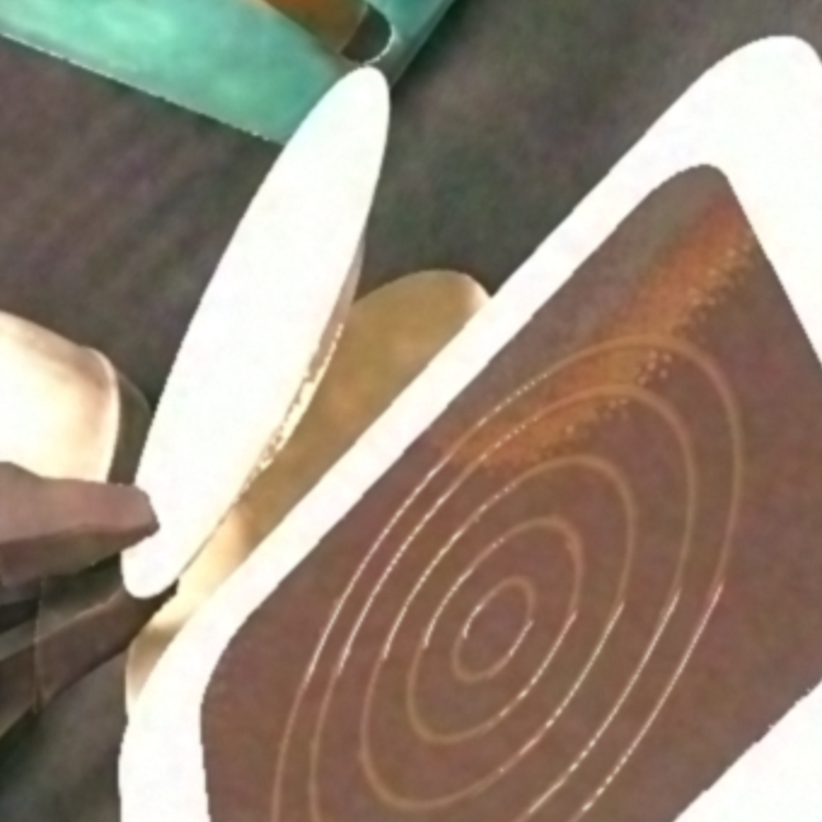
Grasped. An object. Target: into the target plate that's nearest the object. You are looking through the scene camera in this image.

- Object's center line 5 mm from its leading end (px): [270, 339]
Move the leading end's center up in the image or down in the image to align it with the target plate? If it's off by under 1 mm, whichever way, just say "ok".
Down
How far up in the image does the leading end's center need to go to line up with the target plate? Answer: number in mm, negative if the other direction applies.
-22.1
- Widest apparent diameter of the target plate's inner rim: 535 px
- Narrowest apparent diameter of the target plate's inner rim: 216 px
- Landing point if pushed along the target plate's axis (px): [371, 402]
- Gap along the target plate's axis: 16.6 mm
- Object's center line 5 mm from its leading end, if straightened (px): [274, 335]
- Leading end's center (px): [297, 351]
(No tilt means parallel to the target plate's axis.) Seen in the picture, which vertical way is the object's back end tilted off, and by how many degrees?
Down, 9.7°
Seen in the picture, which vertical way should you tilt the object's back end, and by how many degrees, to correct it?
Up, 9.7°
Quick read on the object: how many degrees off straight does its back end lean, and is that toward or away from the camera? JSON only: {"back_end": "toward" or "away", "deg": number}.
{"back_end": "away", "deg": 9.2}
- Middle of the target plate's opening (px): [302, 511]
